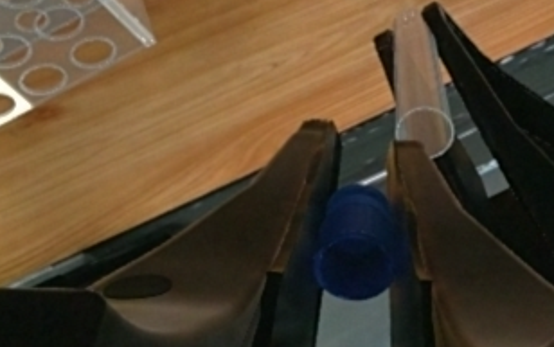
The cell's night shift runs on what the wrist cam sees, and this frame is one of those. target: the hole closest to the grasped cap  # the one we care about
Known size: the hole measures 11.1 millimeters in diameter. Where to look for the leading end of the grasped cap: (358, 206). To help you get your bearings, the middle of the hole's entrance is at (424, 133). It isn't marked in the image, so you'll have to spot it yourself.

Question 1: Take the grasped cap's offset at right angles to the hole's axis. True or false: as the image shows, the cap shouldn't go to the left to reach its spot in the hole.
True
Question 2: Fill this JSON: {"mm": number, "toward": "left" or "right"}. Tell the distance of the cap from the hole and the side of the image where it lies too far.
{"mm": 12.9, "toward": "left"}
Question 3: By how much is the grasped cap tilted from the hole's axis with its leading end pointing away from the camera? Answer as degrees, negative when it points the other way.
-2
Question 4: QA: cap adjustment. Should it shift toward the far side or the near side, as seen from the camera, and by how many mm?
Far side, 1.4 mm
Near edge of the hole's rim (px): (424, 108)
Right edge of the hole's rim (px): (451, 132)
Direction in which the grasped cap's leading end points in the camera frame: [0.02, -0.39, 0.92]
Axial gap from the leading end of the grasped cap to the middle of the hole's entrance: 30.3 mm
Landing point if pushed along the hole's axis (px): (362, 128)
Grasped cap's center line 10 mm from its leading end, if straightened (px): (357, 239)
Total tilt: 2°
